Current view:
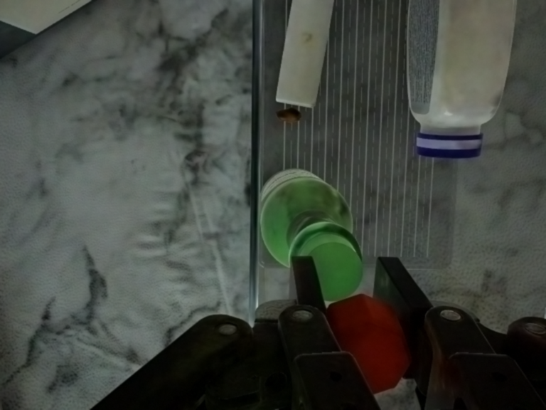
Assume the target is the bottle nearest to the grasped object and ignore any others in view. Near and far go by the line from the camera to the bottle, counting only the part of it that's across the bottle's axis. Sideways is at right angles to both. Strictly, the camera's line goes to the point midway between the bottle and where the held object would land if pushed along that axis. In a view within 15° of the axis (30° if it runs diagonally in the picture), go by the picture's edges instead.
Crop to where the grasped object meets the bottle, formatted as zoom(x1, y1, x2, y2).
zoom(240, 200, 440, 400)
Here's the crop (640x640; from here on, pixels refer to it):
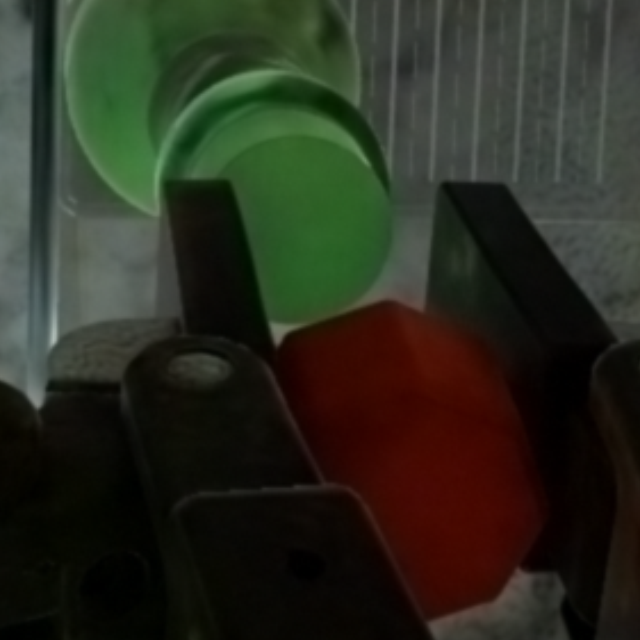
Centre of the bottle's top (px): (295, 231)
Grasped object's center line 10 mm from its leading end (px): (400, 491)
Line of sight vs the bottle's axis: 18°
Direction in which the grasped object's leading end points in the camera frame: [-0.03, -0.33, 0.94]
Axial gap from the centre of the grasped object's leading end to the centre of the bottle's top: 37.0 mm
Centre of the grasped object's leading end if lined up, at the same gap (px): (361, 349)
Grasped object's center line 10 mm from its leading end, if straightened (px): (402, 471)
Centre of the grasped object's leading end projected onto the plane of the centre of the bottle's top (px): (308, 291)

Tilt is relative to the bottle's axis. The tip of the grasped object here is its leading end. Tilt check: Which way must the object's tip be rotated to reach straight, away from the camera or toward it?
The tip must be rotated 9° away from the camera.

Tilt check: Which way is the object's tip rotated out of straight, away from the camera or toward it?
The tip is rotated 9° toward the camera.

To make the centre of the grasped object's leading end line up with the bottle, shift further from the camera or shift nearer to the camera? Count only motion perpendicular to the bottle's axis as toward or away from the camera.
Nearer

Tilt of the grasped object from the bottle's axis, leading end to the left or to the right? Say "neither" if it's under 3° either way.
Right

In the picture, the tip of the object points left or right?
right
